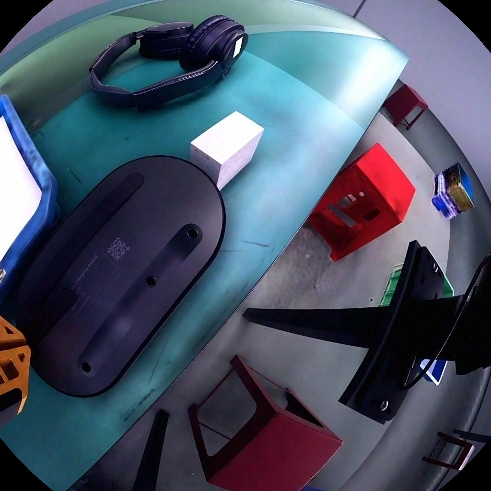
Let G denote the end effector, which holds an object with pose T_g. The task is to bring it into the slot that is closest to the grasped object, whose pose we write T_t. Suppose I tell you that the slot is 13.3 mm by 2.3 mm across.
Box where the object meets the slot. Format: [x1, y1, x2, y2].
[0, 120, 290, 410]
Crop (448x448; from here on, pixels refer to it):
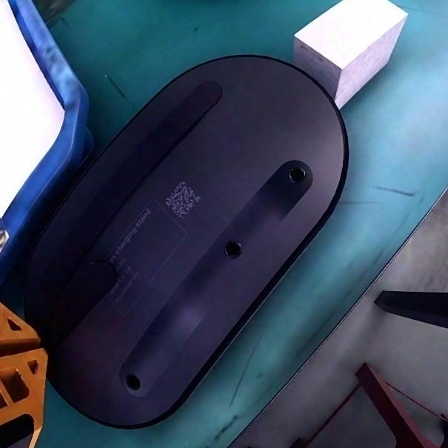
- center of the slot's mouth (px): (311, 53)
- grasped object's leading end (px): (112, 266)
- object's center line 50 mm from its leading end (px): (43, 340)
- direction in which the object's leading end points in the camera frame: [0.70, -0.62, 0.36]
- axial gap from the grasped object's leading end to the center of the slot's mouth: 115.9 mm
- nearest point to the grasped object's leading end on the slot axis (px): (111, 265)
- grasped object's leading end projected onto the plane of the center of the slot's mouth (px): (312, 53)
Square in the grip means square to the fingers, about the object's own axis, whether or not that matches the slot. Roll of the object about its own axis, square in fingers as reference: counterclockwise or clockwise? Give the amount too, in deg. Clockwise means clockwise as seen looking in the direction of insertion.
clockwise, 28.3 degrees
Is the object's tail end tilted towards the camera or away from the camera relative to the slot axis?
away
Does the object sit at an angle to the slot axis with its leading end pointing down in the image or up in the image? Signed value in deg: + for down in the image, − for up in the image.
8.8
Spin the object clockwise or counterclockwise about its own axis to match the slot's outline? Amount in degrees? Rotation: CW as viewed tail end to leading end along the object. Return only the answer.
counterclockwise, 28.2 degrees
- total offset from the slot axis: 0.5 mm
